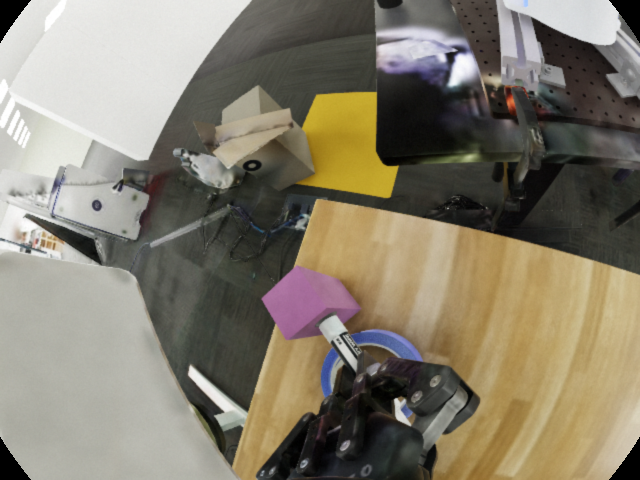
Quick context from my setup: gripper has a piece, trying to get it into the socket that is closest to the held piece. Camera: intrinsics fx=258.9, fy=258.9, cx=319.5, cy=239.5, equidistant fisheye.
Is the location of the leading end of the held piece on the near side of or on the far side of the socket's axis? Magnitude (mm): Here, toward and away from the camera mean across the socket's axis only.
Unclear from this view: probably between 13 mm to the near side and 3 mm to the far side. A closer look or another angle would help.

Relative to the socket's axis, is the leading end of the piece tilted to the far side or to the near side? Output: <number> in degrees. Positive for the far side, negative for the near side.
5

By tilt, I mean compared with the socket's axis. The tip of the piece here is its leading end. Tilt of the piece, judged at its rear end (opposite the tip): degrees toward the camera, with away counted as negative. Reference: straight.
5°
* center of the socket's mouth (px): (325, 319)
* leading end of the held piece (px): (327, 321)
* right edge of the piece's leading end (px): (336, 315)
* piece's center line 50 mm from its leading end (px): (362, 369)
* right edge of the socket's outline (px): (335, 312)
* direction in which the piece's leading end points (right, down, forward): [-0.53, -0.65, 0.54]
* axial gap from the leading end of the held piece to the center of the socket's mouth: 3 mm
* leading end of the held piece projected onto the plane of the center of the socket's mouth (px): (326, 319)
